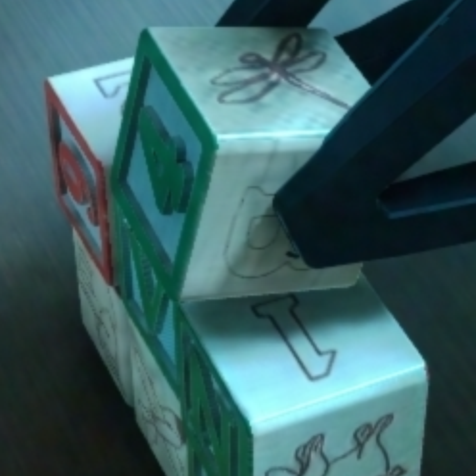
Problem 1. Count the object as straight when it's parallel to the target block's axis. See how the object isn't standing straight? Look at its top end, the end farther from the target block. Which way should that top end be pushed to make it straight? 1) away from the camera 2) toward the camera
2
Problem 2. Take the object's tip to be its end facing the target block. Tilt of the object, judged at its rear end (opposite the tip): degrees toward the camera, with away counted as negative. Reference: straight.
-5°
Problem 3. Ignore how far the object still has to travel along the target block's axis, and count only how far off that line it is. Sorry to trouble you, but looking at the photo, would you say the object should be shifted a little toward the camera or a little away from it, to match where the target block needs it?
toward
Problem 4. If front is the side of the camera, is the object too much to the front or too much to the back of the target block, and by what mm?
Too much to the back, 11 mm.
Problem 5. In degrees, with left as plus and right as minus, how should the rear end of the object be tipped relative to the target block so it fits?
+13°
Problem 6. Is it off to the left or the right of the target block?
left
